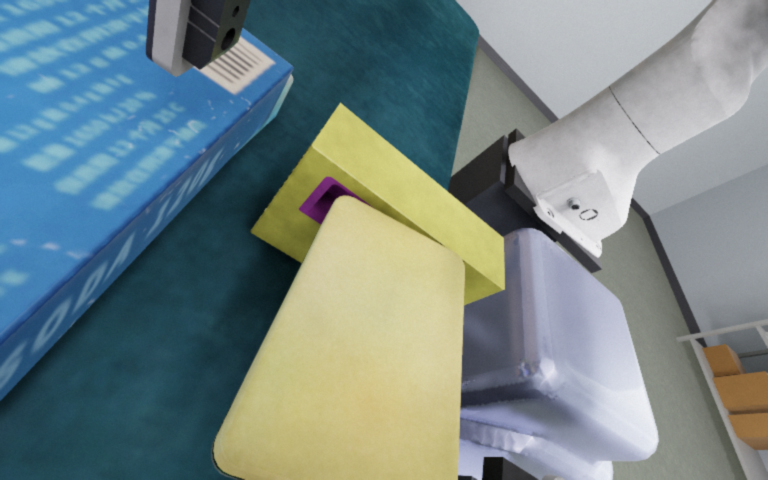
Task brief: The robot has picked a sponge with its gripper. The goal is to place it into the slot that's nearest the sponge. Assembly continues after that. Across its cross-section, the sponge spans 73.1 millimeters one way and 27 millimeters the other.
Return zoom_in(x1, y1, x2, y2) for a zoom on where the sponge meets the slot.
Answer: zoom_in(120, 40, 560, 480)
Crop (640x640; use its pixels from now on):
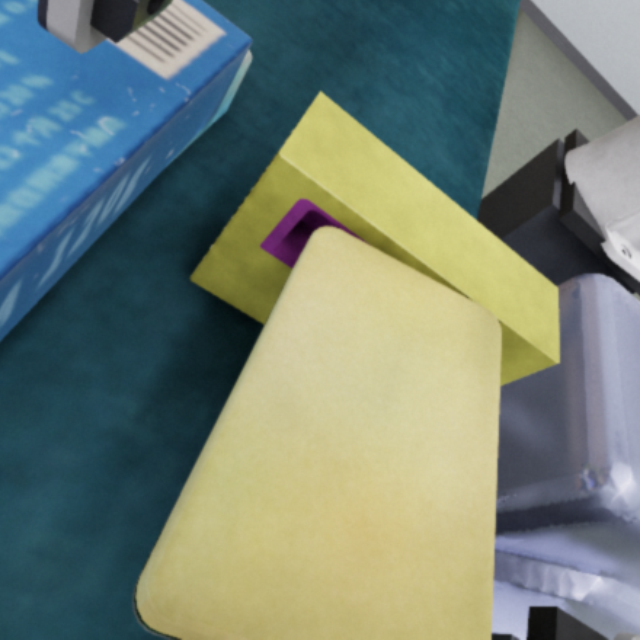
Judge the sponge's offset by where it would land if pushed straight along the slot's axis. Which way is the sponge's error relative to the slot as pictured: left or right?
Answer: Right
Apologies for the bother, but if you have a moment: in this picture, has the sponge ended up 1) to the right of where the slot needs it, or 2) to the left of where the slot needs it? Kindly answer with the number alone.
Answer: 1
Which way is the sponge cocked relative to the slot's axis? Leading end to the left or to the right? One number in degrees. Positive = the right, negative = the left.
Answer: -1
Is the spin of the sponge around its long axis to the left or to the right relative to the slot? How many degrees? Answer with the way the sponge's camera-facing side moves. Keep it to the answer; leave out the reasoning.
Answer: left, 10°
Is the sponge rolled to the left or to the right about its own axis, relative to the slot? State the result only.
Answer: left
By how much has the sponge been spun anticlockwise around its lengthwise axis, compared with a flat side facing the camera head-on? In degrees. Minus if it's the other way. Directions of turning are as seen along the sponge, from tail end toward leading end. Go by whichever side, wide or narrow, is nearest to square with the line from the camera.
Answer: -19
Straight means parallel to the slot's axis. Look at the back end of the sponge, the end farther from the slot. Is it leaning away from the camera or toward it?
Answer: Toward it
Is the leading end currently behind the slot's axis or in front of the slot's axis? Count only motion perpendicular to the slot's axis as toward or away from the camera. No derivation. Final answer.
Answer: in front
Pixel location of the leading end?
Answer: (398, 290)
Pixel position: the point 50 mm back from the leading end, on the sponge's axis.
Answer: (367, 410)
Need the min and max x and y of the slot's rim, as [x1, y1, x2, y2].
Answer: [271, 207, 476, 353]
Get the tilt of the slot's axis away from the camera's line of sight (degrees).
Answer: 49°
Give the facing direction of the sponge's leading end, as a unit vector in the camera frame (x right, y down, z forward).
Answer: [0.20, -0.69, 0.70]
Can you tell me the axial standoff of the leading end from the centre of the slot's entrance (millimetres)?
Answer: 2.3 mm
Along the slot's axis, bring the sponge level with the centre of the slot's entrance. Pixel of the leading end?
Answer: (399, 285)
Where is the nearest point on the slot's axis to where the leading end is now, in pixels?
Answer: (374, 293)
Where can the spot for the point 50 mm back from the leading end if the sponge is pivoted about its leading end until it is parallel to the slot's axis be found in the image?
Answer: (363, 414)
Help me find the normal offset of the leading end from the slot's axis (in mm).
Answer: 9.9 mm
